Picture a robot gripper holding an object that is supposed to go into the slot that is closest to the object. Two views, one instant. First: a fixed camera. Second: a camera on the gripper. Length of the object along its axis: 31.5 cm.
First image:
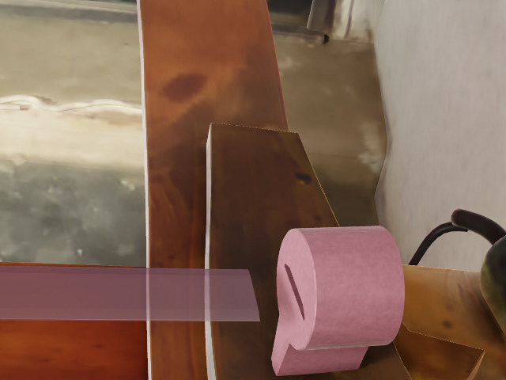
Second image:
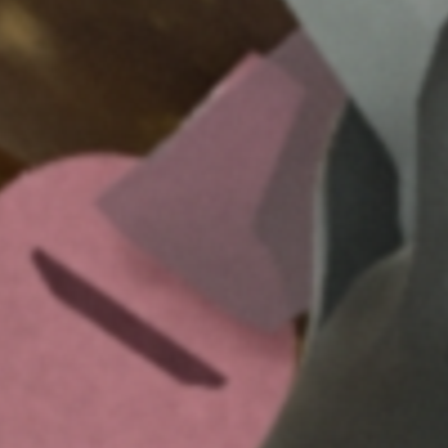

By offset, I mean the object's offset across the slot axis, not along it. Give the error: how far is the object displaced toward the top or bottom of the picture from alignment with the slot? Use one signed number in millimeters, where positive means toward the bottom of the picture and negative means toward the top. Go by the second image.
-1.8 mm
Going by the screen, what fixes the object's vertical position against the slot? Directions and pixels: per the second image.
Bring it lower
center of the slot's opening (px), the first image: (295, 289)
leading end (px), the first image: (254, 294)
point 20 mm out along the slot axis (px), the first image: (256, 291)
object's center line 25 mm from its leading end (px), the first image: (204, 293)
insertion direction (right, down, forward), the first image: [0.96, -0.02, 0.29]
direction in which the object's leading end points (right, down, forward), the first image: [0.97, 0.03, 0.25]
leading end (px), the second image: (180, 270)
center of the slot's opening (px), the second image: (126, 326)
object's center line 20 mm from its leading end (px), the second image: (238, 228)
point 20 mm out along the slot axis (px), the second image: (173, 282)
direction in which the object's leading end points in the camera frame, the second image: [-0.54, 0.47, 0.70]
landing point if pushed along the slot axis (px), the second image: (130, 316)
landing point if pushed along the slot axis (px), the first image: (294, 292)
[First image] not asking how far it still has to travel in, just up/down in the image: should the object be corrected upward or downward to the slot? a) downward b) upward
b
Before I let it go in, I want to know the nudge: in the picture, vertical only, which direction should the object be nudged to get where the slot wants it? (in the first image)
Up
